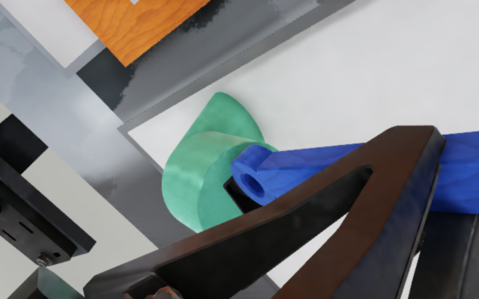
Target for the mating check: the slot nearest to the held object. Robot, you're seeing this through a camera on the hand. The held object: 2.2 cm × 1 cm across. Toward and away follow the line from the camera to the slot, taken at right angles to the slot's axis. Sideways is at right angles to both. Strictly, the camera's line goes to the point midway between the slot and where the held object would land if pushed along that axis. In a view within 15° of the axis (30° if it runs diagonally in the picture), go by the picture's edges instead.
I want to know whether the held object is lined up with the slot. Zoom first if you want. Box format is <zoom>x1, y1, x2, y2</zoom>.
<zoom>150, 70, 340, 260</zoom>
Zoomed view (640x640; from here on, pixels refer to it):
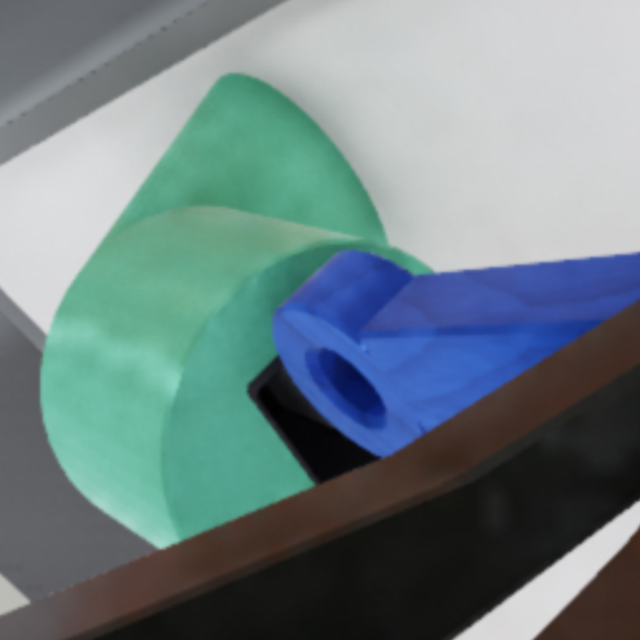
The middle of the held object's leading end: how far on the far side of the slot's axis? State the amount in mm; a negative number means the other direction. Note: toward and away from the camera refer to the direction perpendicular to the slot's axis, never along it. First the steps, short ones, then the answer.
Leading end at (325, 358), slot at (336, 430)
Gap along the axis ≈ 4.0 mm
Pushed straight in, it lands at (306, 351)
Its miss has a component of 57.1 px towards the camera
Scale that way ≈ 7.09 px/mm
Offset = 57.1 / 7.09 = 8.1 mm
=> -8.1
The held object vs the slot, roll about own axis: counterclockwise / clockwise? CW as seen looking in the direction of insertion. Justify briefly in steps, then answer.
Across its leading end, its midline runs from (297, 319) to (352, 395)
Matched to the slot, that would run from (295, 321) to (354, 393)
So it's rolled about 3° clockwise
=> clockwise
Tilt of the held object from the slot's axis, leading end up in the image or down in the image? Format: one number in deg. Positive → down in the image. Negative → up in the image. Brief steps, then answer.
Leading end at (325, 358)
30 mm back along its center line: (482, 355)
If it were straight, that would be at (492, 418)
The difference has a component of 53.9 px up in the image
At about 10.49 px/mm, that's 53.9 / 10.49 = 5.1 mm
Its rear end leans asin(5.1 / 30) = 10° that way, so its leading end points down in the image
=> +10
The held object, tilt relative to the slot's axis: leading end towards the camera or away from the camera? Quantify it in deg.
7° away
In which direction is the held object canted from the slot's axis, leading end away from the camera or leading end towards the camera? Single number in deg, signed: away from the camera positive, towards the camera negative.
+7
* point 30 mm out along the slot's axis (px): (498, 500)
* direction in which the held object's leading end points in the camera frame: [-0.48, 0.06, 0.87]
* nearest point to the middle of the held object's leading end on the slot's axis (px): (355, 438)
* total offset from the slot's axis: 10.8 mm
